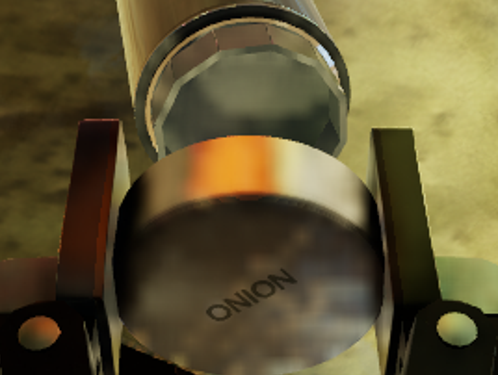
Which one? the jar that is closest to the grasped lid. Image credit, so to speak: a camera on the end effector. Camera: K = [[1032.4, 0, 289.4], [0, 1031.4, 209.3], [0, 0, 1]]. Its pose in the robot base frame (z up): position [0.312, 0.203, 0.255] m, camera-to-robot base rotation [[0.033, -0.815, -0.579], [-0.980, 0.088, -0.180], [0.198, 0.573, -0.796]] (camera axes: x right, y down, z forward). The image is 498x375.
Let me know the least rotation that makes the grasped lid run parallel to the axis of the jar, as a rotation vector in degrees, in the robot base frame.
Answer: [10, 8, 0]
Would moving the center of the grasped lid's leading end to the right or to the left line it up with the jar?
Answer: Right
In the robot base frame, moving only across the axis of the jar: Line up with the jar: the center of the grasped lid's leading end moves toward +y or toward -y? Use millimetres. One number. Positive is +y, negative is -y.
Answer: -6
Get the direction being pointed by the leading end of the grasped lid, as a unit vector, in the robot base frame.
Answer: [0.14, -0.17, -0.98]
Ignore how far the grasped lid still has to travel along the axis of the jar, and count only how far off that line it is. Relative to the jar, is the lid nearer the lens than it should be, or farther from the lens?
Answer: Nearer
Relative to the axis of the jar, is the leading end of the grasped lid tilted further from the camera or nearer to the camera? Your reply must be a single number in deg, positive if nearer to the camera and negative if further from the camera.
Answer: +6
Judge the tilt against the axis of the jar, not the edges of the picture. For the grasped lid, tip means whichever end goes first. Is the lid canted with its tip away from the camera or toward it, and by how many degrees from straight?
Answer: Tip toward the camera, 6°
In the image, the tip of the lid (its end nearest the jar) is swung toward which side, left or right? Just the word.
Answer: right
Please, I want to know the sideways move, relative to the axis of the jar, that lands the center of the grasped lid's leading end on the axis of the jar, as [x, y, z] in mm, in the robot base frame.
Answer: [0.0, -6.1, 0.0]
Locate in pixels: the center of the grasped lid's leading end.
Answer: [249, 237]
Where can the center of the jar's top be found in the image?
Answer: [253, 133]
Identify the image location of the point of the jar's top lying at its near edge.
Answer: [228, 48]
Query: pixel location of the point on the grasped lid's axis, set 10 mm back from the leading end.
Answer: [249, 282]
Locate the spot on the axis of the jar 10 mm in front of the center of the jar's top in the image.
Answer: [262, 162]
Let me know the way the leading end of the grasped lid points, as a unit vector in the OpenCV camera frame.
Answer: [-0.03, -0.69, 0.72]
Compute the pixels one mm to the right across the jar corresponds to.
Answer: 5.3
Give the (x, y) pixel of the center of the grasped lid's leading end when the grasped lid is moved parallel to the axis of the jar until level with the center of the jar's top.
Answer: [221, 136]
